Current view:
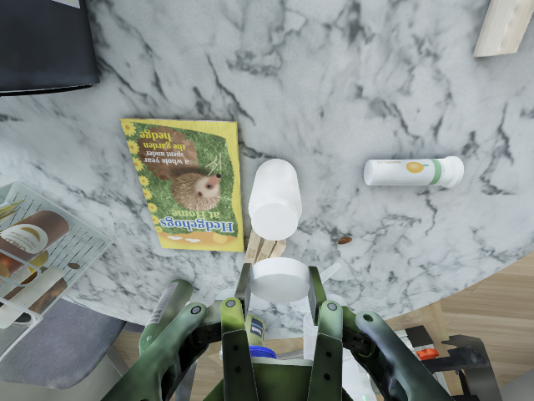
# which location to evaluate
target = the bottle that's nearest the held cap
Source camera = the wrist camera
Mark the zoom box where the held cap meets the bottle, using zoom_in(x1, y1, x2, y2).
zoom_in(190, 180, 360, 350)
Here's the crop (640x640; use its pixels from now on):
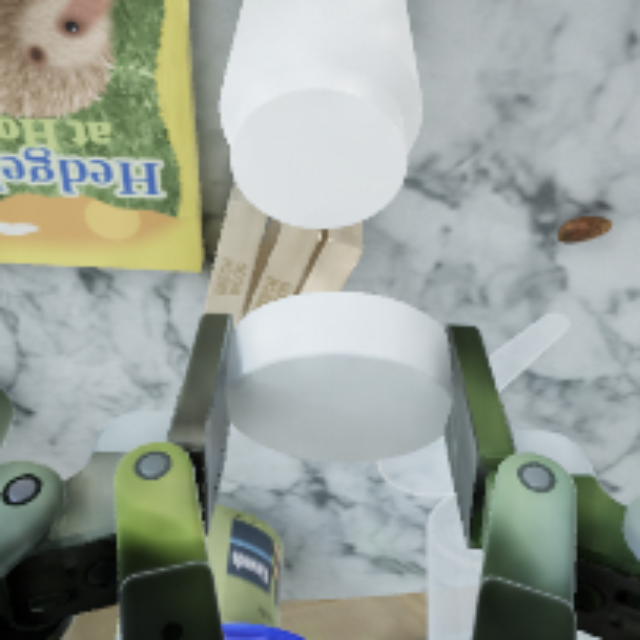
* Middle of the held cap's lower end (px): (339, 354)
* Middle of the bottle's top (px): (318, 162)
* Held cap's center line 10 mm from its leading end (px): (339, 399)
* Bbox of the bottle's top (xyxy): [230, 88, 407, 229]
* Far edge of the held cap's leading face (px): (337, 406)
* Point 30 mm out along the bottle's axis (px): (315, 254)
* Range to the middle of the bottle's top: 18.4 cm
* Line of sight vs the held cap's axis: 60.8 degrees
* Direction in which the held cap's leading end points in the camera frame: [0.05, -0.66, 0.75]
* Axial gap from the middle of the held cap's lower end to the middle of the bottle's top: 33.7 mm
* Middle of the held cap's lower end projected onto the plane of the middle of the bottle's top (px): (339, 243)
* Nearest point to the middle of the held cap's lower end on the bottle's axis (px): (314, 267)

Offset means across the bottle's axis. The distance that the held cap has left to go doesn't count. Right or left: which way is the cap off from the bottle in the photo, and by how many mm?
Right, 5.4 mm

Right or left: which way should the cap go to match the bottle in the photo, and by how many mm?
Left, 5.4 mm

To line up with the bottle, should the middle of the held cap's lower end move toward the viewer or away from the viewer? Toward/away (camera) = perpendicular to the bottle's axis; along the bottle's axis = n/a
Toward

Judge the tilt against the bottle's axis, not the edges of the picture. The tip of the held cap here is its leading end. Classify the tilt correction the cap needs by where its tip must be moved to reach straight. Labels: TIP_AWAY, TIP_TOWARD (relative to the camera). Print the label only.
TIP_AWAY

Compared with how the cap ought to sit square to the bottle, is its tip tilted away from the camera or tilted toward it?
Toward it
